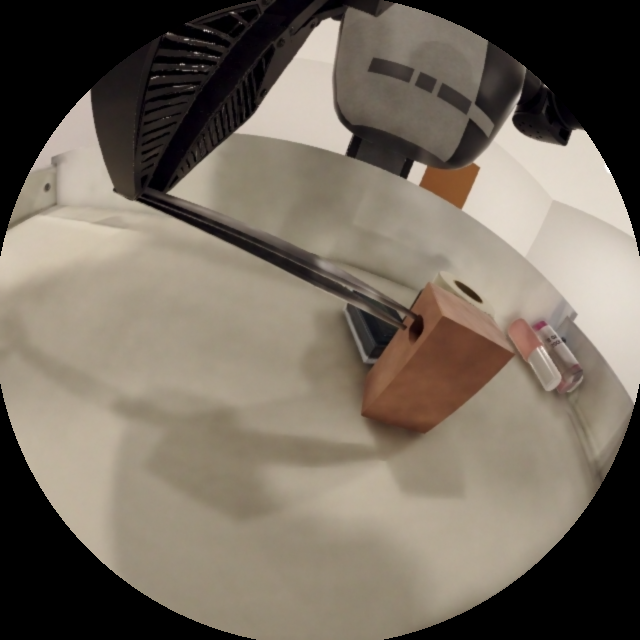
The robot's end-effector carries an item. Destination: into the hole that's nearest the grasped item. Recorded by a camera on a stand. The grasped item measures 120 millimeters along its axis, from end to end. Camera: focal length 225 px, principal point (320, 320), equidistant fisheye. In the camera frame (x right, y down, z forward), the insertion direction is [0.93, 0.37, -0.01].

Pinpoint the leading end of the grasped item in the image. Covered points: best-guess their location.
(410, 322)
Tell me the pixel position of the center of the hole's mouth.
(415, 329)
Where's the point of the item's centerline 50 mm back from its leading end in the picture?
(279, 252)
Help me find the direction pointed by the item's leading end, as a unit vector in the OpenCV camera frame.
[0.88, 0.42, 0.24]
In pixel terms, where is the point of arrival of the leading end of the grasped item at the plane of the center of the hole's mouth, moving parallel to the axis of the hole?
(416, 325)
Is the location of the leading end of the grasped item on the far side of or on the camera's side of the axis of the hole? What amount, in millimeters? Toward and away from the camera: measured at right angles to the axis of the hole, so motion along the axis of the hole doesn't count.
far side, 1.0 mm
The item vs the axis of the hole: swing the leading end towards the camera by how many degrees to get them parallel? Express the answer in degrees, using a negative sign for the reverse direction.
14
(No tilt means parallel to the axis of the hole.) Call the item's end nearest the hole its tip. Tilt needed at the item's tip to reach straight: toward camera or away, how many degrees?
Toward, 14°
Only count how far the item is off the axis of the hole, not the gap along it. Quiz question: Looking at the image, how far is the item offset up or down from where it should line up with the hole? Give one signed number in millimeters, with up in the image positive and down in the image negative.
+1.4 mm
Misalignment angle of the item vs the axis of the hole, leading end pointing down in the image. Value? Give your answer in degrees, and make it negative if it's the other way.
5
